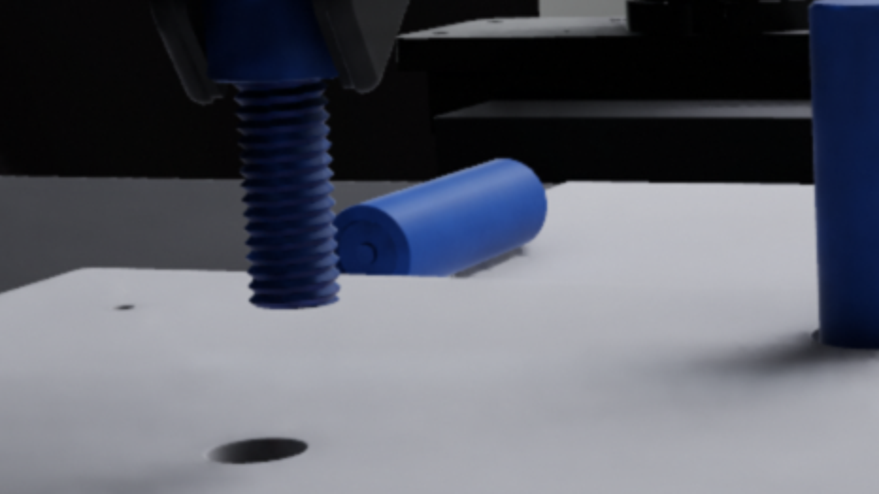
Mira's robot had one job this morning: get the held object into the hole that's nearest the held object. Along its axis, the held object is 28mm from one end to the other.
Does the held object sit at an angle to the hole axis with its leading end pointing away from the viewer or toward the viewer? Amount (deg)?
Toward, 1°
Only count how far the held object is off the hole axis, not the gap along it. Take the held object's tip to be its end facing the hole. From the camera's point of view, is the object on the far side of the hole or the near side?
The near side
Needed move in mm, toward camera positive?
-3 mm
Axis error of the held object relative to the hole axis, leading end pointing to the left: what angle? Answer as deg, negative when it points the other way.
1
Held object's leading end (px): (295, 302)
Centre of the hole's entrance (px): (256, 449)
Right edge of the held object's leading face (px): (342, 298)
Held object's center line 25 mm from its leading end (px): (275, 21)
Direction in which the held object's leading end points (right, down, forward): [0.03, 0.98, 0.20]
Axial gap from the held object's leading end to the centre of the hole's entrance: 14 mm
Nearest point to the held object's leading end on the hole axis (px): (243, 300)
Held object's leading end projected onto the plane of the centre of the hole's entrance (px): (307, 452)
